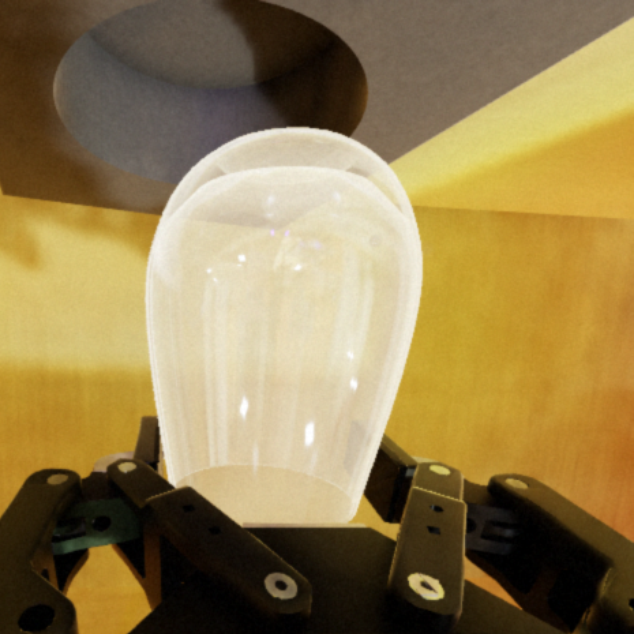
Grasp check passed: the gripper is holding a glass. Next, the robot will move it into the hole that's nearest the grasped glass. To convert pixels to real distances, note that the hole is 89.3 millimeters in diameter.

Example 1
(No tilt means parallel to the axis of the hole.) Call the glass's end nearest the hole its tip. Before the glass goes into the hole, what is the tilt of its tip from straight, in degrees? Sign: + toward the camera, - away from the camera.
+4.4°
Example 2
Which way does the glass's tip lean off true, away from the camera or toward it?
Toward
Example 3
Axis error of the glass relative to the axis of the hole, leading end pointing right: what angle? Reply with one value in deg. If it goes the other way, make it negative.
0.9
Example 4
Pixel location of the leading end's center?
(285, 160)
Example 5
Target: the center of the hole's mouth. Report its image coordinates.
(209, 124)
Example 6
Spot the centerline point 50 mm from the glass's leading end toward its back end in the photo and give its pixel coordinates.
(272, 332)
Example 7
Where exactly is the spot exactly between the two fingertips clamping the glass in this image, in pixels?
(252, 433)
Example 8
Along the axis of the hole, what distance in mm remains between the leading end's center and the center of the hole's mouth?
10.8 mm
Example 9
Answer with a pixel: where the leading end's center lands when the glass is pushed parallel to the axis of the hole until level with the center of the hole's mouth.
(287, 120)
